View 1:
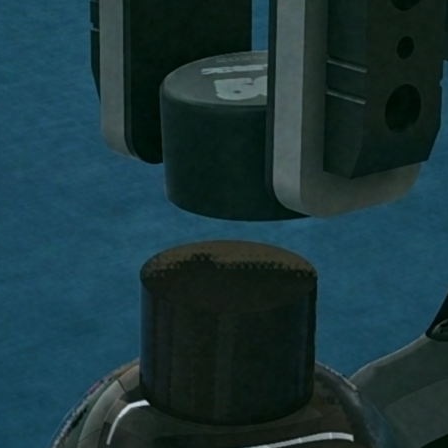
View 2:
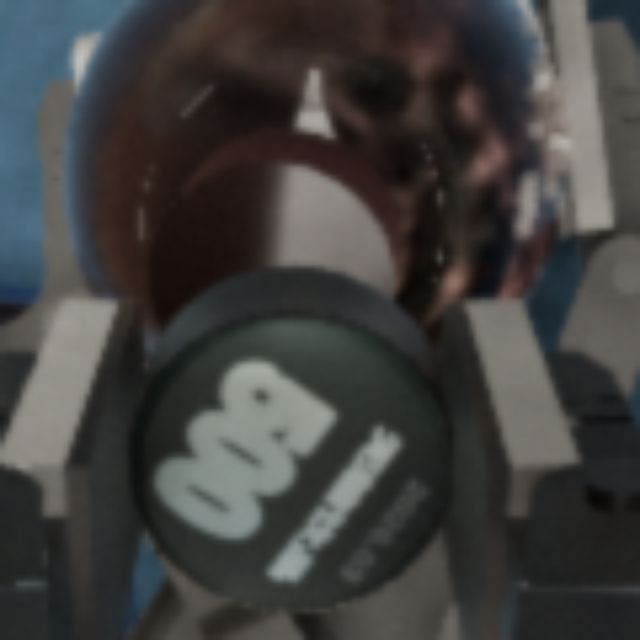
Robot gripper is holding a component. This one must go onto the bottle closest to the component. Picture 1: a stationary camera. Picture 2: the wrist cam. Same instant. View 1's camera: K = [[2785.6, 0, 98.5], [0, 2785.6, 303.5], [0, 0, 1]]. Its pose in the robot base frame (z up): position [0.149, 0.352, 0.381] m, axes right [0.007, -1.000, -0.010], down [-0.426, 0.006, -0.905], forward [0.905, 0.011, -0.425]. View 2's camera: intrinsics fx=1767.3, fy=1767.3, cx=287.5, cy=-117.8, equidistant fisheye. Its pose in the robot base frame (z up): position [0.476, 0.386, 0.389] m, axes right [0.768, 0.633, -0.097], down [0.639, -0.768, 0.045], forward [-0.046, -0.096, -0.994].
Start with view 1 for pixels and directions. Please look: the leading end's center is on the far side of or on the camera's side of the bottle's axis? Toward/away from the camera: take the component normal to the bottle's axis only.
far side
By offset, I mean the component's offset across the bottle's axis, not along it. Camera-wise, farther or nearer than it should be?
Farther
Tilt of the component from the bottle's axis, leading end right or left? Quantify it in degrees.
3° right
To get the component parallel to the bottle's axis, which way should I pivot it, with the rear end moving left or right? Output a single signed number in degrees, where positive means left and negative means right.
-3
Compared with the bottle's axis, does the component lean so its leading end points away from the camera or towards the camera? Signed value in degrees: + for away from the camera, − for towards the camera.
-4
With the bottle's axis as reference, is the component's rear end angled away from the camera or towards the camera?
away
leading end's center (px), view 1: [267, 187]
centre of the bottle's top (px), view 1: [228, 274]
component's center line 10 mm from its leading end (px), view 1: [264, 117]
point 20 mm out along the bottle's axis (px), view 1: [230, 136]
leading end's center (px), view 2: [293, 409]
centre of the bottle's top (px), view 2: [270, 283]
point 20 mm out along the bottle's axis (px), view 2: [245, 344]
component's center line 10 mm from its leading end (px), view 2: [292, 448]
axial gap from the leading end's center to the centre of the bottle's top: 9.1 mm
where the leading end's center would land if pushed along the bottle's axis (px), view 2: [301, 378]
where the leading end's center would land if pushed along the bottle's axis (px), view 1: [266, 248]
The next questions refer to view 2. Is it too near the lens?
No
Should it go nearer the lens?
Yes
